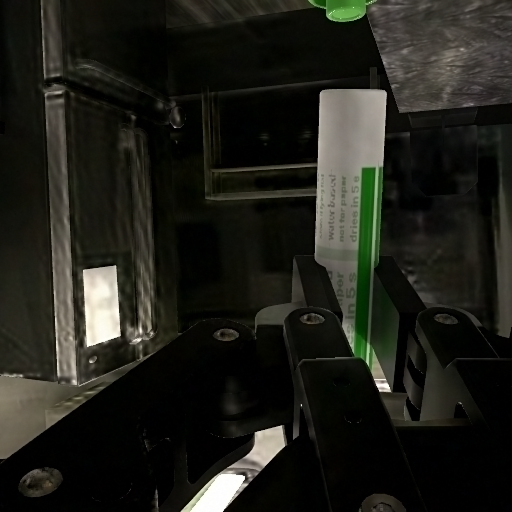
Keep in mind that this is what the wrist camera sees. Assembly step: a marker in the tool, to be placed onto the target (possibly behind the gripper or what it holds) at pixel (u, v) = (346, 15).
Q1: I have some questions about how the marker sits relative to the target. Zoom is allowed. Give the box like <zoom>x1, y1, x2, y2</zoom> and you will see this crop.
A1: <zoom>170, 0, 460, 290</zoom>
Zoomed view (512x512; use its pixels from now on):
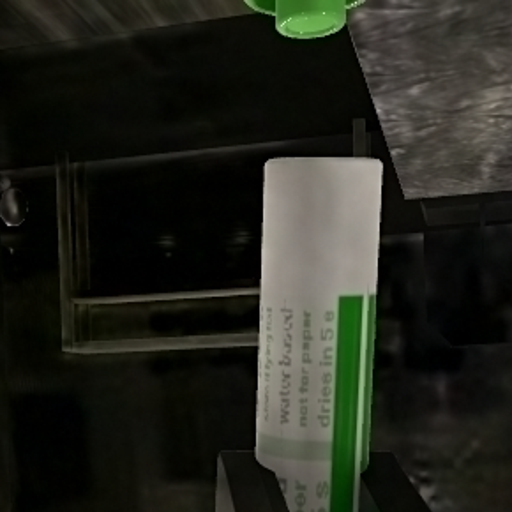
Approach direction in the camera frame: [-0.03, -1.00, -0.03]
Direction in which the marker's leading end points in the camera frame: [0.01, -0.98, -0.22]
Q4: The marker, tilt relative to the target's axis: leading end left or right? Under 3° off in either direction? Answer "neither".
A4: Right
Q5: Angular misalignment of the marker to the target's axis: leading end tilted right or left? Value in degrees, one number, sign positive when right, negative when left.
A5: 4
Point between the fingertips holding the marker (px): [301, 507]
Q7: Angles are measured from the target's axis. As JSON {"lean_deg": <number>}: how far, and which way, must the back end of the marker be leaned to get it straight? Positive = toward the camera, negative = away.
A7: {"lean_deg": 10}
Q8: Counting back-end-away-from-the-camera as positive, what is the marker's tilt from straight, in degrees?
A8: 10 degrees
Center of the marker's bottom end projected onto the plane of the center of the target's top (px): [320, 42]
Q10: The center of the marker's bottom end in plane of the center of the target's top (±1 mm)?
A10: No
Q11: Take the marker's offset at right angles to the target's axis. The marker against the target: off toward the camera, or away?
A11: away
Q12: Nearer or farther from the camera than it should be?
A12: farther
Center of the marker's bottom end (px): [323, 159]
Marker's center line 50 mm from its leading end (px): [310, 492]
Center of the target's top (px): [310, 27]
